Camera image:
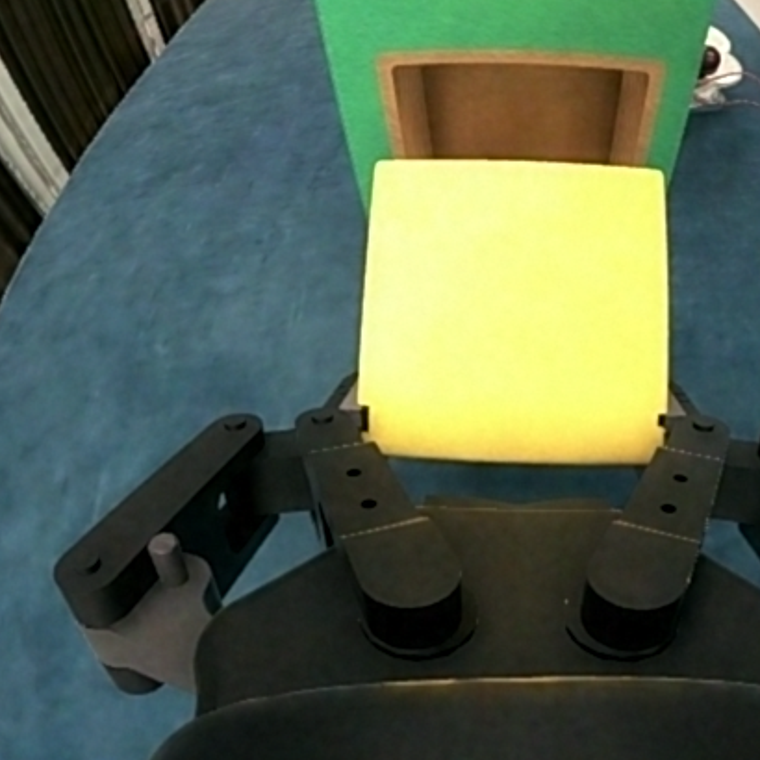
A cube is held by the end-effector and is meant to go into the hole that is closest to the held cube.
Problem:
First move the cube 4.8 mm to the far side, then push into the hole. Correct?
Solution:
Not yet. That move goes the wrong way. Tilt the cube's tail end 25° to the near side, pivoting on its leading end. Move the cube 4.8 mm to the near side. Then slide it straight in.
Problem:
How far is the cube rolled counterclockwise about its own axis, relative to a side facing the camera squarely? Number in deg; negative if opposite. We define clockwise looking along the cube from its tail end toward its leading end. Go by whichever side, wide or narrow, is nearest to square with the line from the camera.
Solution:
-1
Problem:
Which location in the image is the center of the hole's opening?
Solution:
[518, 164]
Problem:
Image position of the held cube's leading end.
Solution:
[516, 211]
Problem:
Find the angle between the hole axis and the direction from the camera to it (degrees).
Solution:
40
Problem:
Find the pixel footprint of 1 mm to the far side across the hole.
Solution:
2.4
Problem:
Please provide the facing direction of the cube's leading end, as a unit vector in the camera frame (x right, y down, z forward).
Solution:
[0.03, -0.99, 0.16]
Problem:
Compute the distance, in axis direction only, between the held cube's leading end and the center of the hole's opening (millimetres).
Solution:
16.1
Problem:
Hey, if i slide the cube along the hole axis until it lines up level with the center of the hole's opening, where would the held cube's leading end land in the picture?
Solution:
[517, 175]
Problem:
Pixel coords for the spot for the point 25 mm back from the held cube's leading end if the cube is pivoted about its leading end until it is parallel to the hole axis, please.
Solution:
[513, 276]
